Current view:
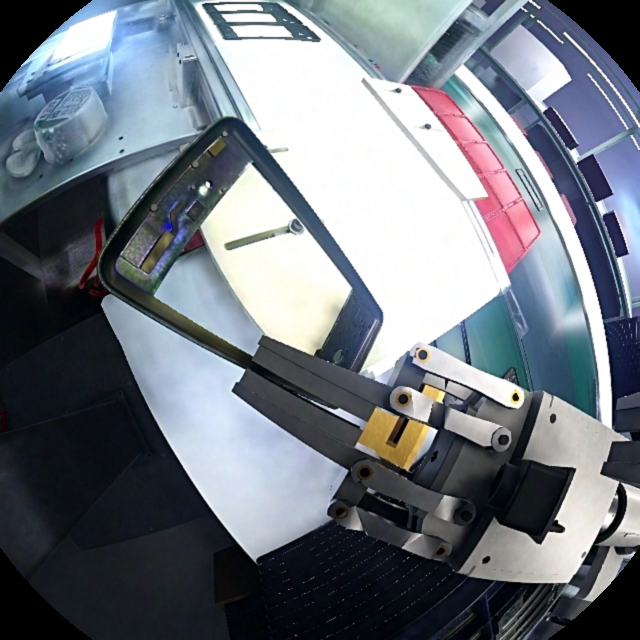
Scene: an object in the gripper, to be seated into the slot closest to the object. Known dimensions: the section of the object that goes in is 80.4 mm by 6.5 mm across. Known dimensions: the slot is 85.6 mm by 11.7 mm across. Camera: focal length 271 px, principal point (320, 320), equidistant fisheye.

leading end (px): (361, 362)
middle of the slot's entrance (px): (409, 408)
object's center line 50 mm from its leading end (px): (329, 333)
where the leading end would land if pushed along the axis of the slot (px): (405, 407)

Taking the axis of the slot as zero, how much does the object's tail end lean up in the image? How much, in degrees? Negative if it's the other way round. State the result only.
-4.1

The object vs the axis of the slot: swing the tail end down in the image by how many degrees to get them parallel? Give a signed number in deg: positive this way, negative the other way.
-4.1

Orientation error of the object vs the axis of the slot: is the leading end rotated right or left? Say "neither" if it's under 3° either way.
neither
